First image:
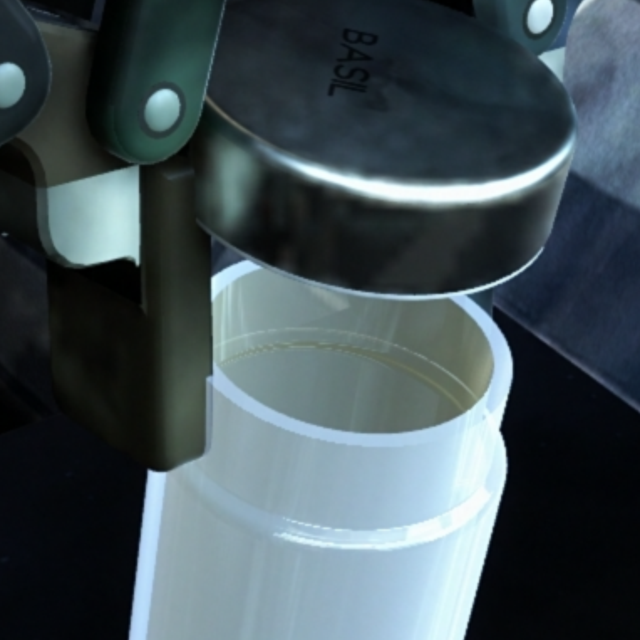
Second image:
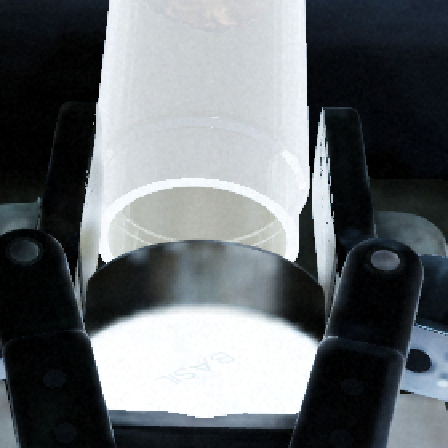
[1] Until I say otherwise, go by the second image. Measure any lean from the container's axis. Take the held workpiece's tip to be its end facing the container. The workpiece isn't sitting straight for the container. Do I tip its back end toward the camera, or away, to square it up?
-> Toward
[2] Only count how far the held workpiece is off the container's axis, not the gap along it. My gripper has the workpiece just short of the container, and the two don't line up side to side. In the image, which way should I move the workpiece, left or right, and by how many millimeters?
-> Left, 2 mm
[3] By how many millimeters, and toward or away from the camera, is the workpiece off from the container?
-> 5 mm toward the camera.
